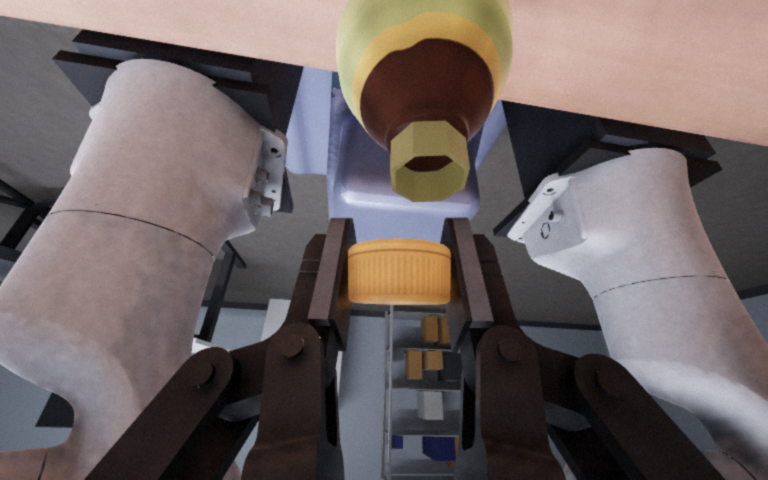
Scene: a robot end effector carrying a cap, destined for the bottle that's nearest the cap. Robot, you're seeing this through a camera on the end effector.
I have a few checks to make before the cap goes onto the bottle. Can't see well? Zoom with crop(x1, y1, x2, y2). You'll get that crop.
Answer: crop(290, 110, 550, 370)
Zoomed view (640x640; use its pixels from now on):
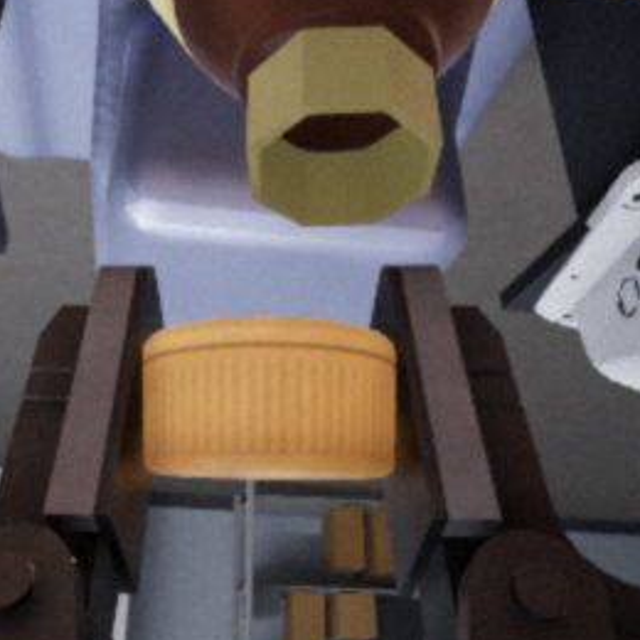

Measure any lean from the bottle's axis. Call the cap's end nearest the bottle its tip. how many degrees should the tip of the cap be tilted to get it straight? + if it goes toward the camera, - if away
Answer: -13°

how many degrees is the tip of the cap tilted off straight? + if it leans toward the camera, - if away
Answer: +13°

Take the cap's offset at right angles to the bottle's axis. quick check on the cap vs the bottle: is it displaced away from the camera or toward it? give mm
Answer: away from the camera, 6.8 mm

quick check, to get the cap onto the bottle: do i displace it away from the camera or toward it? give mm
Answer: toward the camera, 6.8 mm

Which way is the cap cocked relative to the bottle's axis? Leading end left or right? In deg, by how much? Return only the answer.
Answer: Right, 1°

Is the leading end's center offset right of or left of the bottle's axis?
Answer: Left

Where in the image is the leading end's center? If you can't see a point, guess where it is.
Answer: (267, 345)

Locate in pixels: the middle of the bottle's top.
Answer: (340, 172)

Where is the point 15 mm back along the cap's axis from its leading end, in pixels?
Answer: (267, 464)

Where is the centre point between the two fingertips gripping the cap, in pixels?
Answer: (266, 342)

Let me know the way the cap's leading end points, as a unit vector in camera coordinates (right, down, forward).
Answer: [0.02, -0.97, 0.25]

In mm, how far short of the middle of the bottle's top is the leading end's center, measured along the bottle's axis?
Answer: 21.9 mm

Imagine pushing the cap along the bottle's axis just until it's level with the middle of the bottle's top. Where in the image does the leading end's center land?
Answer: (268, 206)
